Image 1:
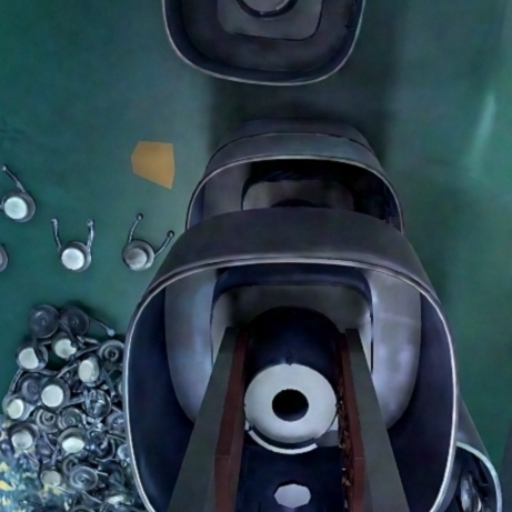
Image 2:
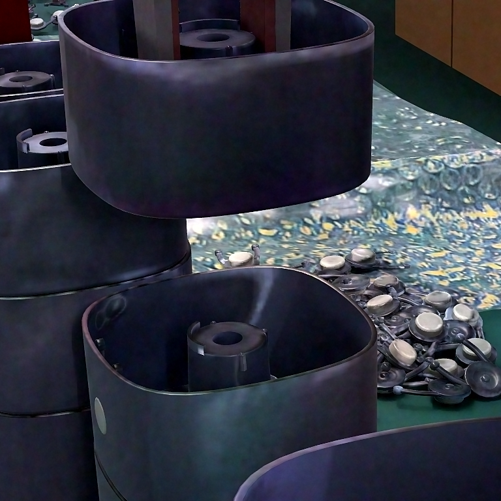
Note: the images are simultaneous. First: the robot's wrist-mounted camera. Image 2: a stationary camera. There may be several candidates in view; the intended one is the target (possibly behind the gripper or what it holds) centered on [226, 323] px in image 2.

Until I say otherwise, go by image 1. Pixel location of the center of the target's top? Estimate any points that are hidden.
(295, 260)
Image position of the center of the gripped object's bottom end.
(292, 333)
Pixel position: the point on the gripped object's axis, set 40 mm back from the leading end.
(290, 410)
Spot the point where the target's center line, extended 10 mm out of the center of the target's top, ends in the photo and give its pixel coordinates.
(295, 271)
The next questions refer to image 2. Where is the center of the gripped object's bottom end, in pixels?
(216, 165)
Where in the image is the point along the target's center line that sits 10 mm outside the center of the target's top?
(224, 292)
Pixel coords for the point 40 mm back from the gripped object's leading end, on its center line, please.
(212, 29)
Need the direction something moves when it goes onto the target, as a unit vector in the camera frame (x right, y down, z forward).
[0.04, 0.92, 0.38]
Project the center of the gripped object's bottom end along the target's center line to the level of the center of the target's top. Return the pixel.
(224, 316)
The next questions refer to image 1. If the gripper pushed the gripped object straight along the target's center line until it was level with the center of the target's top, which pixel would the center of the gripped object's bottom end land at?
(291, 271)
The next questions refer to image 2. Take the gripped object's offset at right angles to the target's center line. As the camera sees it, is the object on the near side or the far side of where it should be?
the far side
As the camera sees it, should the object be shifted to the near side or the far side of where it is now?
the near side
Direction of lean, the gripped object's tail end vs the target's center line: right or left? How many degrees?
right, 1 deg
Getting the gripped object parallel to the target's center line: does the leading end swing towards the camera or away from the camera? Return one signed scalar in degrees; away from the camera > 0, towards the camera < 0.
0
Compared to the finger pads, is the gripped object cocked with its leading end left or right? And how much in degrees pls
0 deg
